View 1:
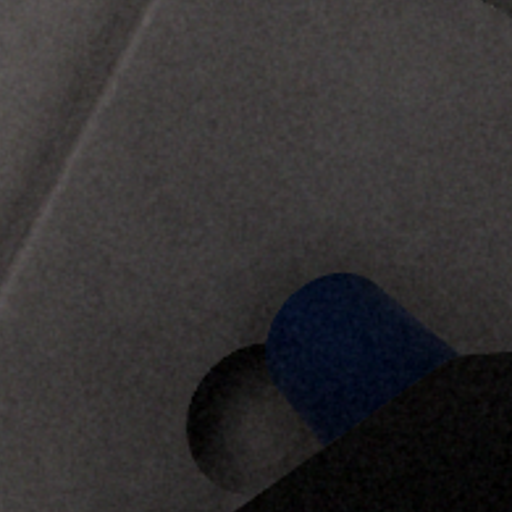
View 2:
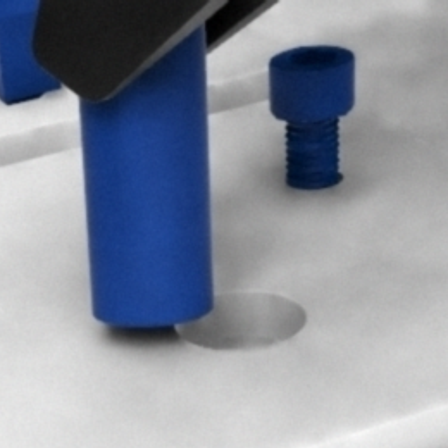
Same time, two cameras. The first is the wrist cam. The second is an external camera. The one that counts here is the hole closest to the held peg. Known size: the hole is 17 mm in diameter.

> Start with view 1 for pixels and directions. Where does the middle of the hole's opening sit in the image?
(263, 419)
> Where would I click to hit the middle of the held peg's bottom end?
(329, 338)
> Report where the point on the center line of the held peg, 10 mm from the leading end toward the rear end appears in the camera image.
(369, 378)
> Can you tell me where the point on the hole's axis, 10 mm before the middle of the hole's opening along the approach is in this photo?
(287, 450)
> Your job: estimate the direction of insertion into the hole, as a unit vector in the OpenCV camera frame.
[-0.32, -0.02, 0.95]
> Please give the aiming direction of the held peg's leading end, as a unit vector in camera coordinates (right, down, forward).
[-0.43, -0.20, 0.88]
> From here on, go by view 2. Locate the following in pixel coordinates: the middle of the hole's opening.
(239, 318)
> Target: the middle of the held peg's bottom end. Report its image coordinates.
(152, 313)
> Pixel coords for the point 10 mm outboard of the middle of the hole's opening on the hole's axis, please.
(237, 249)
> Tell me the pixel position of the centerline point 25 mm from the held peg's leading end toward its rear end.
(143, 118)
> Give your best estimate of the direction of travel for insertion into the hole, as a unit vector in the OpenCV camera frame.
[0.14, 0.83, 0.54]
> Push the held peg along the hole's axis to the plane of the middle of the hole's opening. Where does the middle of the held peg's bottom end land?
(154, 336)
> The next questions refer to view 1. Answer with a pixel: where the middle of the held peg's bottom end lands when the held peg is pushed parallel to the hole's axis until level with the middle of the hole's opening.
(320, 330)
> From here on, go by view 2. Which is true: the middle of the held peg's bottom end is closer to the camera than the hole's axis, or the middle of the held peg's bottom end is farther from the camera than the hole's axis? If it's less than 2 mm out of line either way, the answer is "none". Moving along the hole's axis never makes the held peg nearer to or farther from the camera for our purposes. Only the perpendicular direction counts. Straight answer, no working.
Closer
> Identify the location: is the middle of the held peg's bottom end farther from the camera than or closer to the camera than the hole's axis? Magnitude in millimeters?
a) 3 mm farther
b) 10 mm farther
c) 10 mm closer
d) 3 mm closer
d
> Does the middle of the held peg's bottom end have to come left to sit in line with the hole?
No
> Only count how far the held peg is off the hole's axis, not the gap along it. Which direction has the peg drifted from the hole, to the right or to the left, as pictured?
It has drifted to the left.
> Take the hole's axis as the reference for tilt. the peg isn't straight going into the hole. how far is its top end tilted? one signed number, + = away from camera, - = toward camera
+13°
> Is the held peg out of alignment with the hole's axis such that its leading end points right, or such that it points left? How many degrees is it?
Left, 1°
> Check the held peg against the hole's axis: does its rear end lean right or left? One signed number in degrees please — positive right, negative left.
1
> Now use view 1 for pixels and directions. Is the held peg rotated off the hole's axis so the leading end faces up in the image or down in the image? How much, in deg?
Up, 11°
